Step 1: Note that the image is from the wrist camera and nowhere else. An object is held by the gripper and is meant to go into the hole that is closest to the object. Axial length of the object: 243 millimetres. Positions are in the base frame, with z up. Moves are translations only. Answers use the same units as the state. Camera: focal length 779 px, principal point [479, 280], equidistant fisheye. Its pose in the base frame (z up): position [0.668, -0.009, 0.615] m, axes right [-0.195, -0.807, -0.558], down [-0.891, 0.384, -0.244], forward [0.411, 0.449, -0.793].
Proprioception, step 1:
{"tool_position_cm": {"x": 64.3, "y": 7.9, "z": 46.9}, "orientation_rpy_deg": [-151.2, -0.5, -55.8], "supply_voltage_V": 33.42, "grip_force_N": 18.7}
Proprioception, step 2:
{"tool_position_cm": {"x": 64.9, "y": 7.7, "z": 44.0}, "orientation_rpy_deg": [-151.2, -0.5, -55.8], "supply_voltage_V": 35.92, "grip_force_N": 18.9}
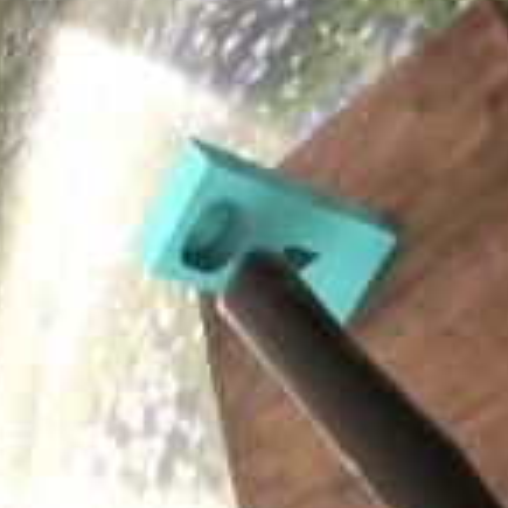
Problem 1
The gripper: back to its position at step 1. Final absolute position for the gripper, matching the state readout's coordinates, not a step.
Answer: {"x": 64.3, "y": 7.9, "z": 46.9}
